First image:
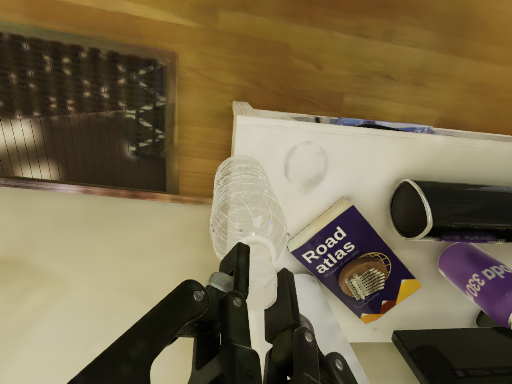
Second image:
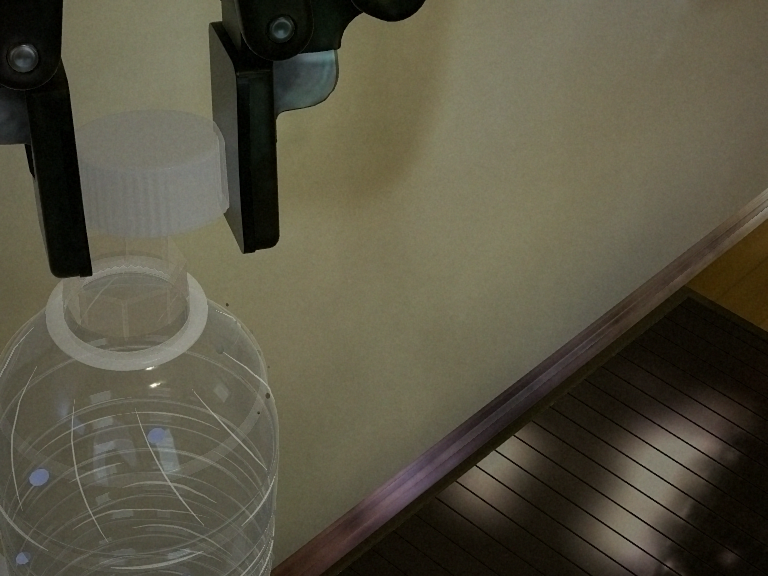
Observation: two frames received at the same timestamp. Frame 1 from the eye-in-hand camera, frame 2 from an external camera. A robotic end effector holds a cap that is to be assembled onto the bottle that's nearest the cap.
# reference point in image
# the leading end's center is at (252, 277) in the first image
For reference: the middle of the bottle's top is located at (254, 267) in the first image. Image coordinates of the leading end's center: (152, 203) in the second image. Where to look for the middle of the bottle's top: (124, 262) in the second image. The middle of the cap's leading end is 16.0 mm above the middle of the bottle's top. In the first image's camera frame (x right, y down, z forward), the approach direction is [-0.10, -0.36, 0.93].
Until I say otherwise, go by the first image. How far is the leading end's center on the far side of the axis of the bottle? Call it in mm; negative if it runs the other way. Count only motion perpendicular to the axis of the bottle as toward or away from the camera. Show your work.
The first image: leading end at (252, 277), bottle at (254, 267)
The second image: leading end at (152, 203), bottle at (124, 262)
Let g be the gap along the axis, d the offset away from the first image's camera, and s the offset to the right in the first image
s ≈ -2.2 mm
In the first image it looks 5.1 mm out along the axis: 0.6 g + 0.8 d + 0.01 s = 5.1
In the second image it looks 5.7 mm across the axis (right is positive): -0.78 d - 0.63 s = 5.7
Solving: g = 15.9 mm, d = -5.5 mm
So: -5.5

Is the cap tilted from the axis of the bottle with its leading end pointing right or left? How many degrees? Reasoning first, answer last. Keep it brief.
Leading end at (252, 277)
10 mm back along its center line: (251, 291)
If it were straight, that would be at (254, 288)
The difference has a component of 3.2 px left
At about 1.79 px/mm, that's 3.2 / 1.79 = 1.8 mm
Its back end leans asin(1.8 / 10) = 10° that way, so its leading end points right
So: 10 degrees right

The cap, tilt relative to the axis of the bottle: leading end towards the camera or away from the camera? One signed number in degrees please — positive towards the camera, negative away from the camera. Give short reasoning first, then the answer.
Leading end at (252, 277)
10 mm back along its center line: (251, 291)
If it were straight, that would be at (254, 288)
The difference has a component of 2.6 px away from the camera
At about 1.43 px/mm, that's 2.6 / 1.43 = 1.8 mm
Its back end leans asin(1.8 / 10) = 10° that way, so its leading end points towards the camera
So: 10
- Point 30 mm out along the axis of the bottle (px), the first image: (260, 300)
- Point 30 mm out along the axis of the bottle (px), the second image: (116, 138)
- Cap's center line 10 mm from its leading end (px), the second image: (148, 153)
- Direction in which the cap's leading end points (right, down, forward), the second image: [-0.01, 0.87, 0.49]
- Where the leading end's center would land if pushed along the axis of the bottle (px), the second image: (154, 266)
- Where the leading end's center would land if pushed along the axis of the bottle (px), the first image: (250, 261)

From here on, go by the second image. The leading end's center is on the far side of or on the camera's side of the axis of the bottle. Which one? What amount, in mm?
1.7 mm to the camera's side
